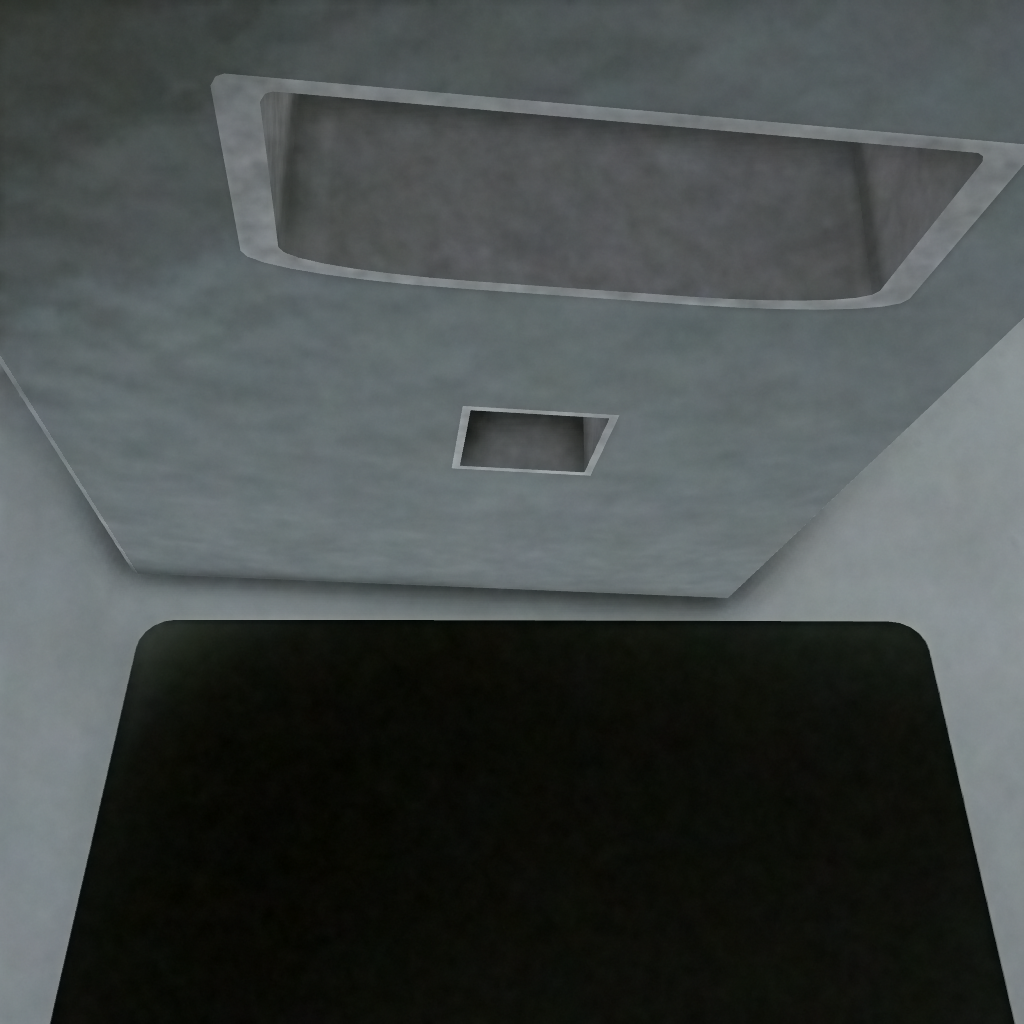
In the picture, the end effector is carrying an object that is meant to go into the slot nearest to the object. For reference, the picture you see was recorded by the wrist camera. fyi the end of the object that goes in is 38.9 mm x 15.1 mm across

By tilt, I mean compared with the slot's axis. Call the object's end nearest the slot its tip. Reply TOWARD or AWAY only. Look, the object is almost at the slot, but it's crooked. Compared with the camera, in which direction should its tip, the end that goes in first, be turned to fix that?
TOWARD
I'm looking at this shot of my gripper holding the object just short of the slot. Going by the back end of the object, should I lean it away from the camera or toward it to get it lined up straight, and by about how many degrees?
Away from the camera, 13°
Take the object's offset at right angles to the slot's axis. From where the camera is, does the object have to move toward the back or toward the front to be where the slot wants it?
front
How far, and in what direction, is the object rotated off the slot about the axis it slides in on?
9 degrees counterclockwise
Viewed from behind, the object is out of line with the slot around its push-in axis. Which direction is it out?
Counterclockwise
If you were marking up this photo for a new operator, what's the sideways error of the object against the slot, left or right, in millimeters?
Left, 5 mm
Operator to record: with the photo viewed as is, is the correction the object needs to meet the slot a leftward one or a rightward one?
Rightward
